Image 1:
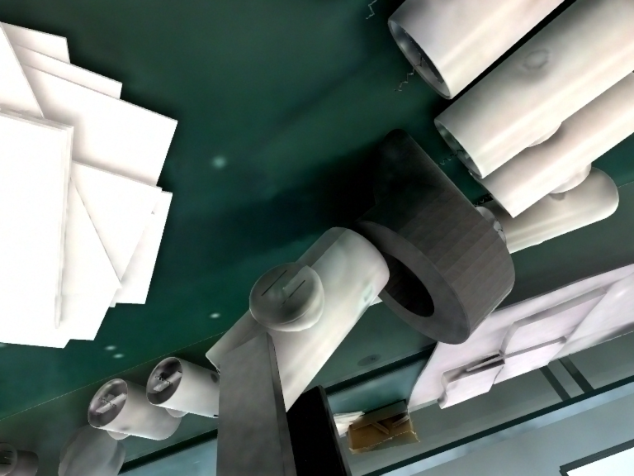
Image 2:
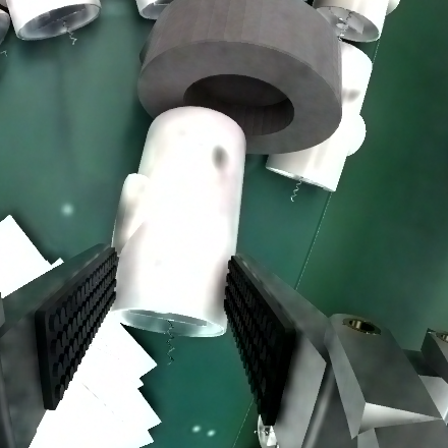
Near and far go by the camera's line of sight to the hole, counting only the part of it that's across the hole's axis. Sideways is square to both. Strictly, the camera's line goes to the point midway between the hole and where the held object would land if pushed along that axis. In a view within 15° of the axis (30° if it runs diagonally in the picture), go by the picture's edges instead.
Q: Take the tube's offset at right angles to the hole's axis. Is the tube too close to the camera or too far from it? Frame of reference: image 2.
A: Too far
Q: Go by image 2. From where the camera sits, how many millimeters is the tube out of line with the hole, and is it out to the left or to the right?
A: 15 mm, to the left
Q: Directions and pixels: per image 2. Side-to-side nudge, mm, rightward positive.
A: 15 mm
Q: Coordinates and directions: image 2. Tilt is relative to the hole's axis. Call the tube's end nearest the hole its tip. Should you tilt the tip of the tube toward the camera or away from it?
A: toward
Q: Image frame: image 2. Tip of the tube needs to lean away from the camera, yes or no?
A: No
